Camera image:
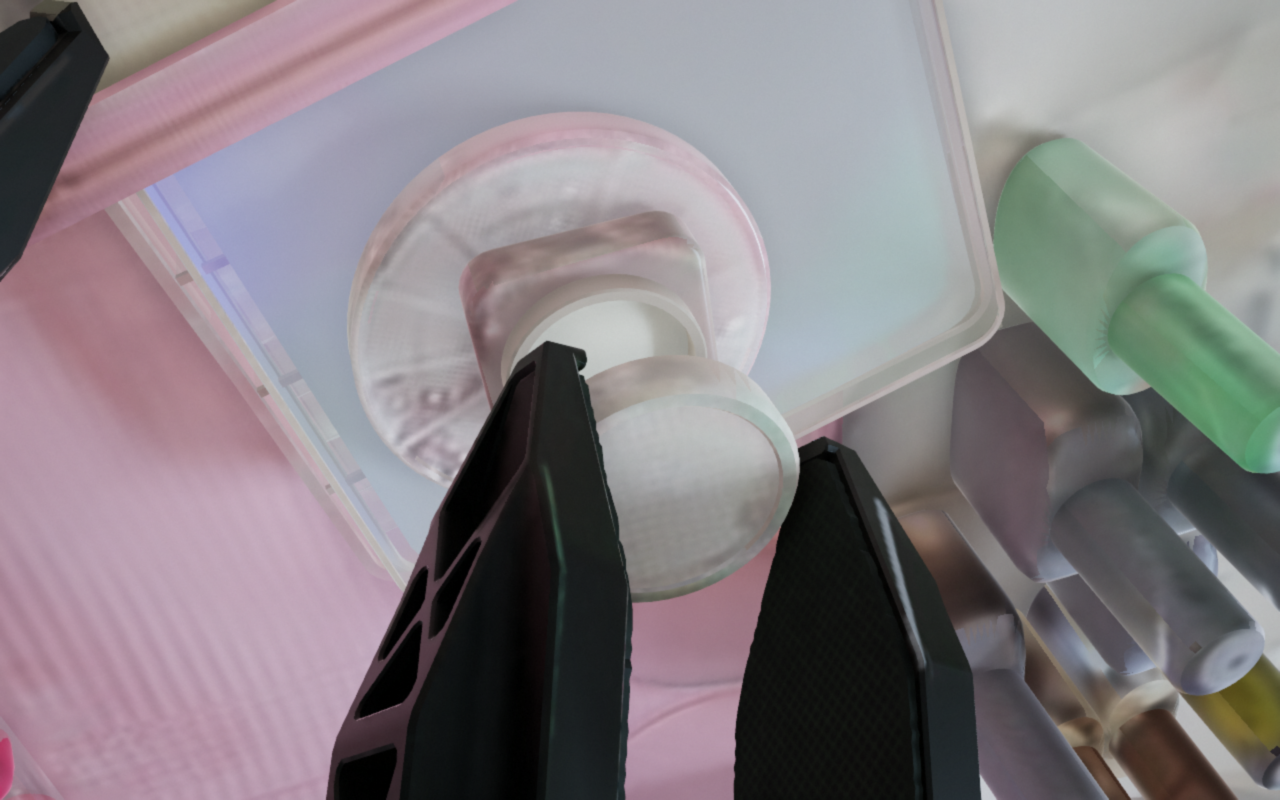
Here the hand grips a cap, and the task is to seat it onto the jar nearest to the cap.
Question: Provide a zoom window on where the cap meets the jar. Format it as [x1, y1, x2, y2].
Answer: [300, 100, 830, 630]
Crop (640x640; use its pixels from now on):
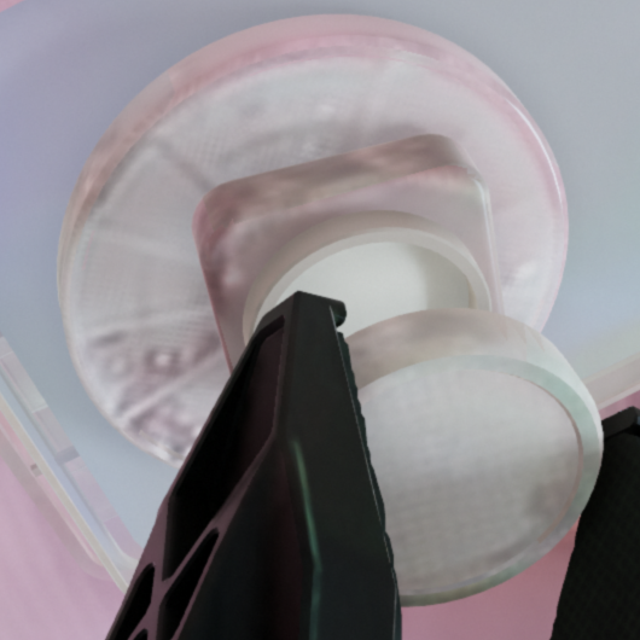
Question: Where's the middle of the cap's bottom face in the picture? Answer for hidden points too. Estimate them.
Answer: (423, 444)
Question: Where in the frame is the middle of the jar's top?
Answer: (374, 332)
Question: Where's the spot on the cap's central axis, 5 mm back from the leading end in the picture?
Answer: (439, 477)
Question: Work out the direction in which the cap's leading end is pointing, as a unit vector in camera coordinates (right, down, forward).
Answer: [-0.28, -0.55, 0.79]
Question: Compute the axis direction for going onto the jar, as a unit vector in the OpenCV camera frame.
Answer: [-0.28, -0.57, 0.77]
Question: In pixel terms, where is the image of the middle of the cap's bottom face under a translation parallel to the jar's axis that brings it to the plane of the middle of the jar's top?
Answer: (365, 319)
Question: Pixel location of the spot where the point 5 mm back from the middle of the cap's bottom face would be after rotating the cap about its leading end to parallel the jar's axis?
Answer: (439, 478)
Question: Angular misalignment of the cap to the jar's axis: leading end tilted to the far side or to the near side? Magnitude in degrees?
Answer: Far side, 1.3°
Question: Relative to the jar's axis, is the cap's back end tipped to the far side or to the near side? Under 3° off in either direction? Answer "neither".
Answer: neither
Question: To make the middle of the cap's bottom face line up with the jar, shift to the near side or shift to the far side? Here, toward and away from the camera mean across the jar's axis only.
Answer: Far side
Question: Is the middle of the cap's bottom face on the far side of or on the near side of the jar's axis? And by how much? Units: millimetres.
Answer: Near side, 2.1 mm
